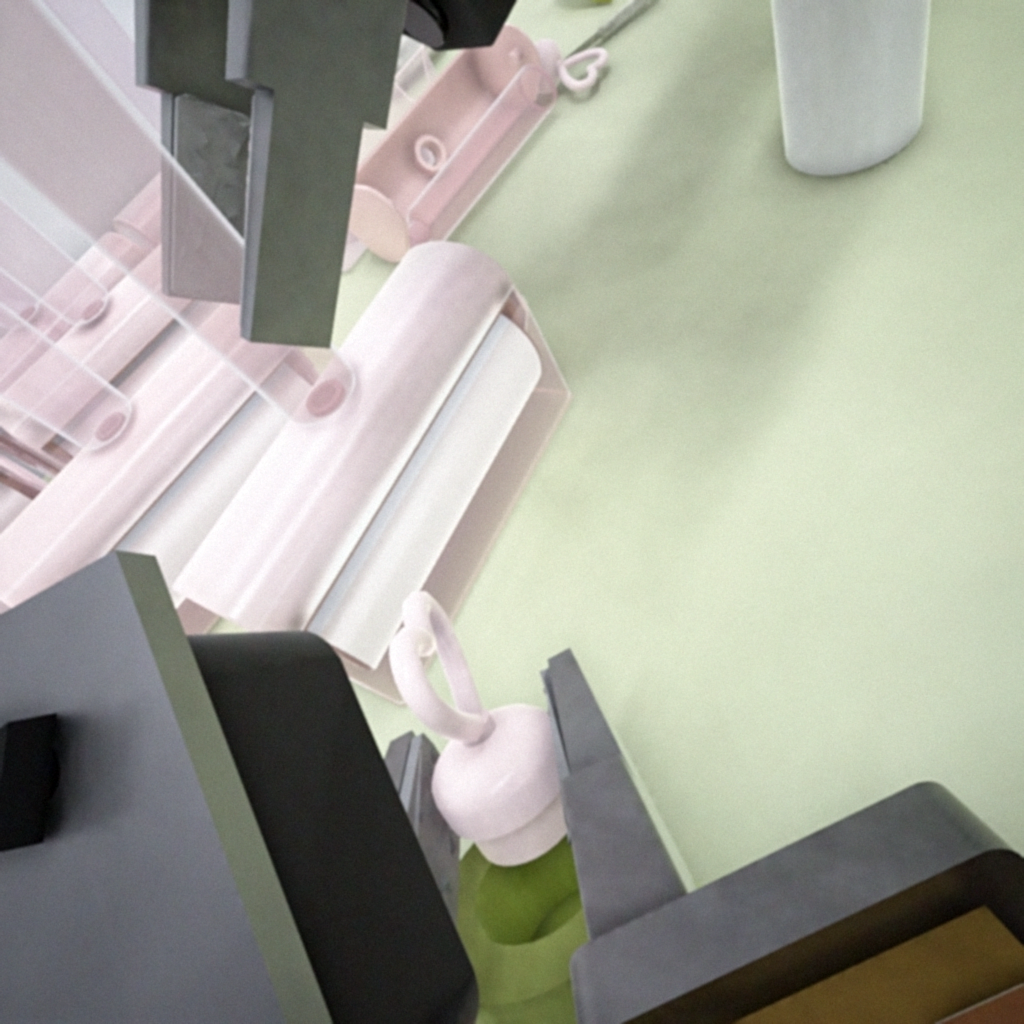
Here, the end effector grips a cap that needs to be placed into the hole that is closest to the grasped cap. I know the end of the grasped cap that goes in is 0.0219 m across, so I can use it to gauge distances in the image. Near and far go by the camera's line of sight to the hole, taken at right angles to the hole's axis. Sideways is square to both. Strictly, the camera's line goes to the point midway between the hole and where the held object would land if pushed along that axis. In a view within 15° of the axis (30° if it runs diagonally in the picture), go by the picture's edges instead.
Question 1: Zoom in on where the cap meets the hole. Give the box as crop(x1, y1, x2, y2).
crop(200, 500, 700, 1000)
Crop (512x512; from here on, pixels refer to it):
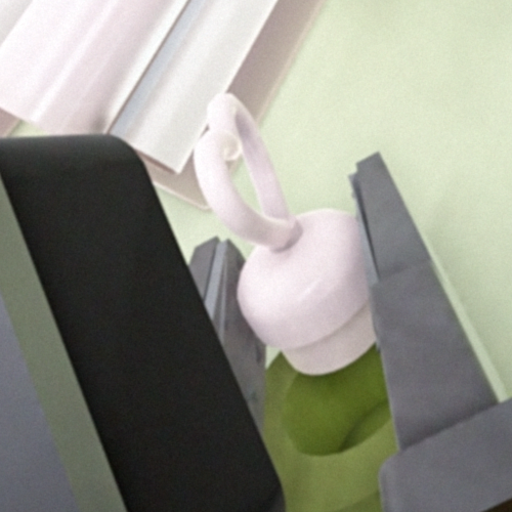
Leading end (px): (338, 322)
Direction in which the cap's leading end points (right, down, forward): [0.48, 0.85, 0.22]
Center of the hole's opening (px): (348, 382)
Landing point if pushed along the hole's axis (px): (356, 350)
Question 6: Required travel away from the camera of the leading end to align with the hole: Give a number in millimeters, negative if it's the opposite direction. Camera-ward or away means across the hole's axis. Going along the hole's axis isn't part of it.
-4.8
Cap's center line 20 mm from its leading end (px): (275, 222)
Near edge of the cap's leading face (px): (361, 355)
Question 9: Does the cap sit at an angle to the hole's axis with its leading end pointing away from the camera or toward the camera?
Away
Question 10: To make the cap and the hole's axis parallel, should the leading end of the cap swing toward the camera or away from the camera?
Toward
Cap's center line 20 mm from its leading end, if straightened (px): (273, 220)
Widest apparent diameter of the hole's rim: 162 px
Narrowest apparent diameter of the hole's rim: 100 px
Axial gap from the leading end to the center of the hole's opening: 5.8 mm
